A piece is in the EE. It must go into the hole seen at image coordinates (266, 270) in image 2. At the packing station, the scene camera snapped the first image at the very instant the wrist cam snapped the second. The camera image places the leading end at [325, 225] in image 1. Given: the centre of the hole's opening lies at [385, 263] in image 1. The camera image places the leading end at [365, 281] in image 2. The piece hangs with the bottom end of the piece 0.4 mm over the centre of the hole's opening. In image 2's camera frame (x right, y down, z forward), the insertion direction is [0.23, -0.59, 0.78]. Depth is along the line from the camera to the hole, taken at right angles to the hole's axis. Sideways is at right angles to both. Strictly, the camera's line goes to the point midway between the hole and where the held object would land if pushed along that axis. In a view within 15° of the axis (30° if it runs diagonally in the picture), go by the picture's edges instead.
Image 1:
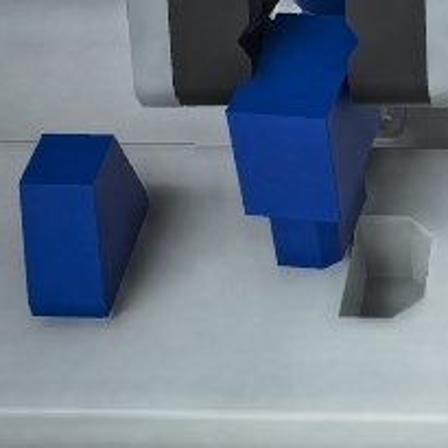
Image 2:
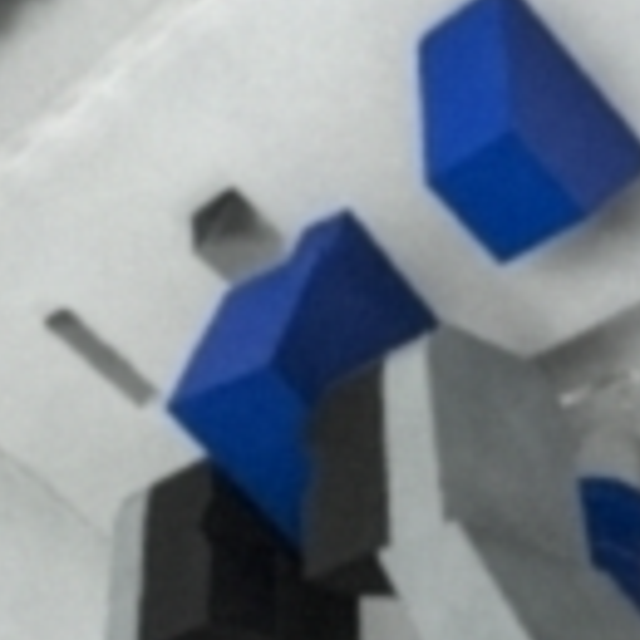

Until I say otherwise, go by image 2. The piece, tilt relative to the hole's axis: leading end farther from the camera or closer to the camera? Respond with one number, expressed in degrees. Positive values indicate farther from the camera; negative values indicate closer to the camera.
1
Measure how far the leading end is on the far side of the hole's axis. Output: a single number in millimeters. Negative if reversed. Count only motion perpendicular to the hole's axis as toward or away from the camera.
-5
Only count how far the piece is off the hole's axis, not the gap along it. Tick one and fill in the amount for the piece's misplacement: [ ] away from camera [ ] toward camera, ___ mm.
Toward camera, 5 mm
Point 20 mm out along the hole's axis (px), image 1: [373, 142]
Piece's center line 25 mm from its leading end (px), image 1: [302, 70]
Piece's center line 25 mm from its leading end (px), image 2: [295, 459]
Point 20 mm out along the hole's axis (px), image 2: [196, 402]
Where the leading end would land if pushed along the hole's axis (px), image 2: [367, 278]
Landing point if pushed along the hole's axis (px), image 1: [325, 227]
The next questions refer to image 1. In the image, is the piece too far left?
Yes
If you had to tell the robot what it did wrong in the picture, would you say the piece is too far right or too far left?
I'd say it's too far left.
